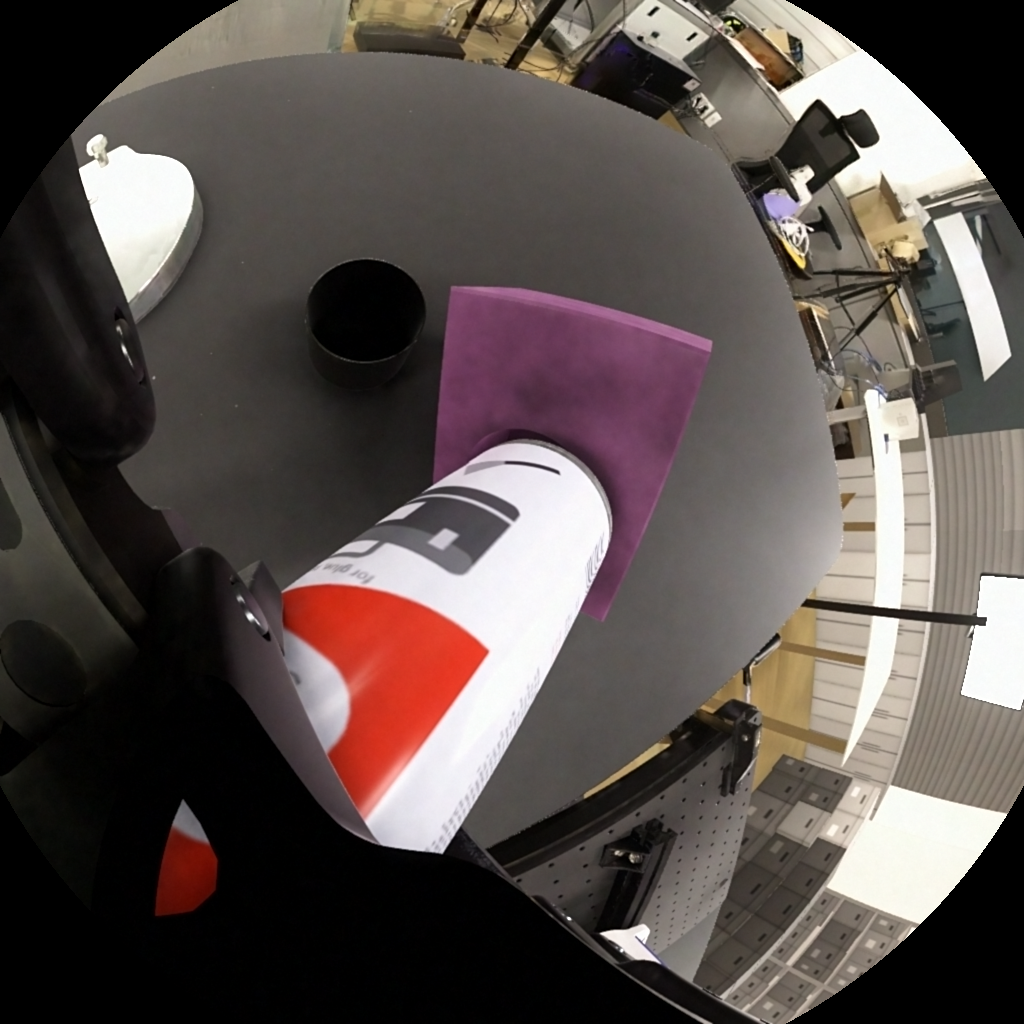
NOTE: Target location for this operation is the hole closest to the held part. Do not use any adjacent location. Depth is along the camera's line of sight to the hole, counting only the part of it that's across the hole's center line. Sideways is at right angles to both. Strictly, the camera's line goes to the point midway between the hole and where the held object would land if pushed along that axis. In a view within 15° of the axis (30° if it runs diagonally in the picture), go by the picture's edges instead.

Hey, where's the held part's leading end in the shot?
(534, 515)

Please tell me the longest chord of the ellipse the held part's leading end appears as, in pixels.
158

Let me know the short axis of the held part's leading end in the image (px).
130

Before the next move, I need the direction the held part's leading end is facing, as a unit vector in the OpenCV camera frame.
[0.42, -0.43, 0.80]

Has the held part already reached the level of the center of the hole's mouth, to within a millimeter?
No

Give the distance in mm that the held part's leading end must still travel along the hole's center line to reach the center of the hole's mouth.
12.0 mm

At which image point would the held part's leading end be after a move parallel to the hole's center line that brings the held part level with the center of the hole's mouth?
(548, 500)

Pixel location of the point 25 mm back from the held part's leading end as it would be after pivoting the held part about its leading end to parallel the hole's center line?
(496, 556)

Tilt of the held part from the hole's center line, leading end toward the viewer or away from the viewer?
Away

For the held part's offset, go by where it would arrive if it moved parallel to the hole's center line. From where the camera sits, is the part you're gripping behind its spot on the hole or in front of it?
In front

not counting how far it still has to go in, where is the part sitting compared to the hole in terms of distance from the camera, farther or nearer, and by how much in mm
nearer, 7.6 mm

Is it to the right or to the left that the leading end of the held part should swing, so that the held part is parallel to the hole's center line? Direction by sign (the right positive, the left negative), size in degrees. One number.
1
